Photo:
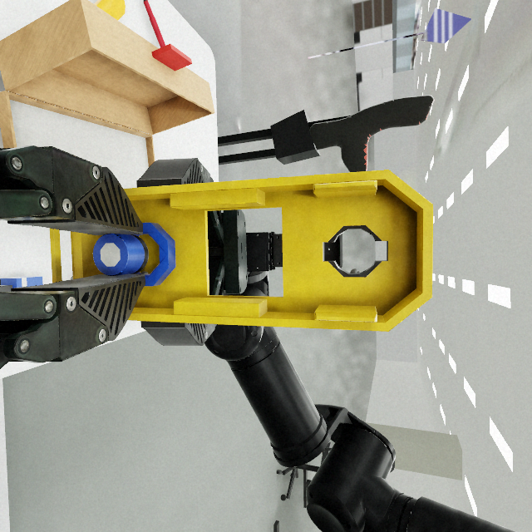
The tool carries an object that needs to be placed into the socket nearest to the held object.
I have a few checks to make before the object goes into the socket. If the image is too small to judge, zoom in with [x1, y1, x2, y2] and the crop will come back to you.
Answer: [70, 200, 170, 300]
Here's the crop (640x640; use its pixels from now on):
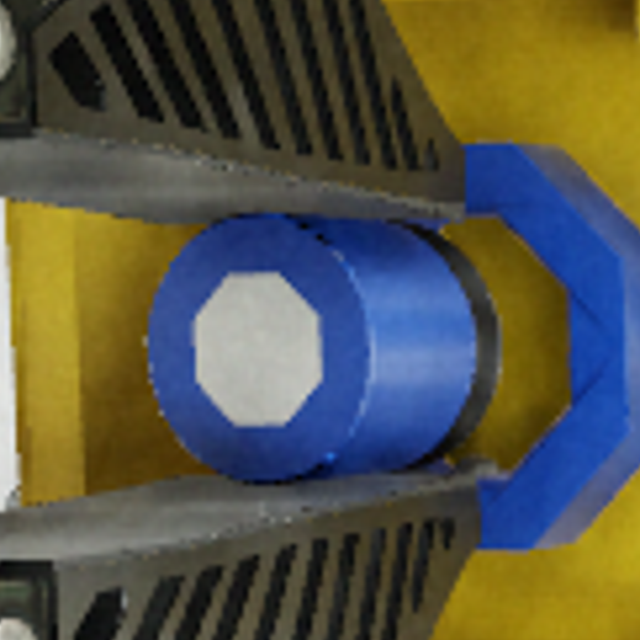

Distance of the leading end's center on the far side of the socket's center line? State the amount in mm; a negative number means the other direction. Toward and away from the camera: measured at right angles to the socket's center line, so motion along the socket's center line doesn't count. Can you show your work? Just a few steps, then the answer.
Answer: Leading end at [409, 344], socket at [446, 347]
Gap along the axis ≈ 0.6 mm
Pushed straight in, it lands at [413, 344]
Its miss has a component of 32.7 px to the far side
Scale that way ≈ 9.71 px/mm
Offset = 32.7 / 9.71 = 3.4 mm
Answer: 3.4

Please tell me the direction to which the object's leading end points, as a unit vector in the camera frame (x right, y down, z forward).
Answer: [0.27, -0.05, 0.96]

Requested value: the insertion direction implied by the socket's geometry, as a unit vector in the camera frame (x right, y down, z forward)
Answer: [0.26, -0.06, 0.96]

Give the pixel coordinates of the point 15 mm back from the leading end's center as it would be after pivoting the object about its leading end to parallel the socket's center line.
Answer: [297, 350]
